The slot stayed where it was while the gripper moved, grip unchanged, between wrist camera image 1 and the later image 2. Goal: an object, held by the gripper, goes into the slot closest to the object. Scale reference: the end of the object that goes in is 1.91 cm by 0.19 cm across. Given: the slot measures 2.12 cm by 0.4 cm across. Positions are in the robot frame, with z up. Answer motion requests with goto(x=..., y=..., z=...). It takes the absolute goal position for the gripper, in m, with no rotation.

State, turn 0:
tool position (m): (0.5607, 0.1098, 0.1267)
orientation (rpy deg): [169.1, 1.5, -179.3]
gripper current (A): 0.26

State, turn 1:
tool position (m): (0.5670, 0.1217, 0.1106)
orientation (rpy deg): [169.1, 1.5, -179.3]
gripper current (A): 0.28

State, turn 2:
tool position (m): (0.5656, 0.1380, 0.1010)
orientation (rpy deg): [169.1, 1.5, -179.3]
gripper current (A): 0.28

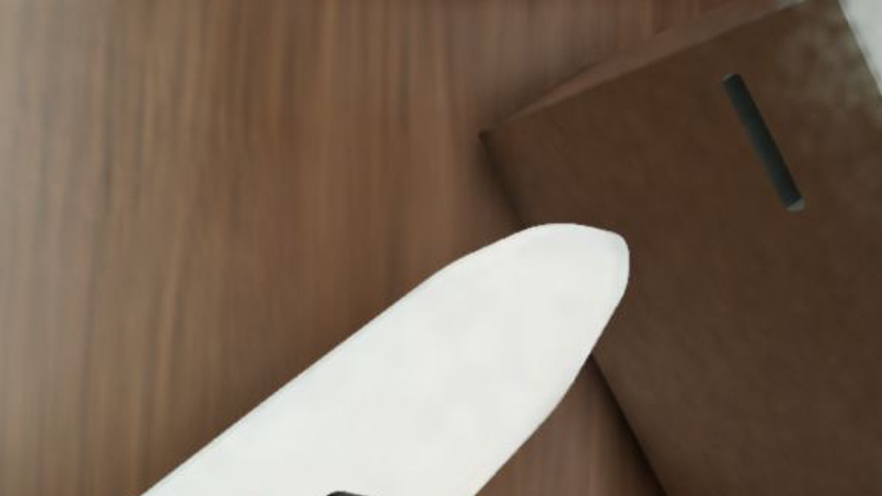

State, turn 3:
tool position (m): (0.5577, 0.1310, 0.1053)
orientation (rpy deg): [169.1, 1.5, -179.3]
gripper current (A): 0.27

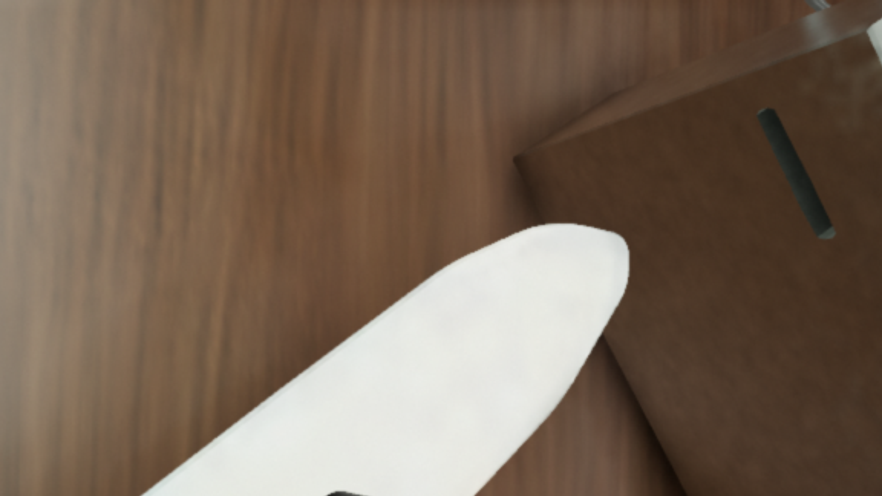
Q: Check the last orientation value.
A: [169.1, 1.5, -179.3]
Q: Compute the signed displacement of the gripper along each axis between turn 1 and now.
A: (-0.0093, 0.0093, -0.0053)
